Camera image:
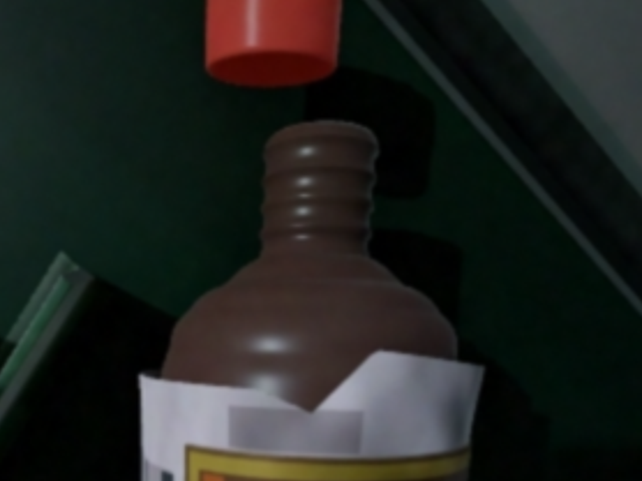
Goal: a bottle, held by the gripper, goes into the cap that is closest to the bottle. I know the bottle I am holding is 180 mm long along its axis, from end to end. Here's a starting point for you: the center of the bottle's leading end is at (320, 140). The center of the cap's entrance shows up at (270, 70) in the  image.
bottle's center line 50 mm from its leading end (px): (305, 379)
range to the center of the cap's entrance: 15.3 cm
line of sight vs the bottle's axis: 73°
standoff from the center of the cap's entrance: 13.4 mm
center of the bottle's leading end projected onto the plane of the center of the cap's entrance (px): (326, 63)
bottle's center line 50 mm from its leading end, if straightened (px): (302, 375)
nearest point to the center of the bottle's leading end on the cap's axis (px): (266, 143)

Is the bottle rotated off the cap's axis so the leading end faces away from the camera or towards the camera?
away
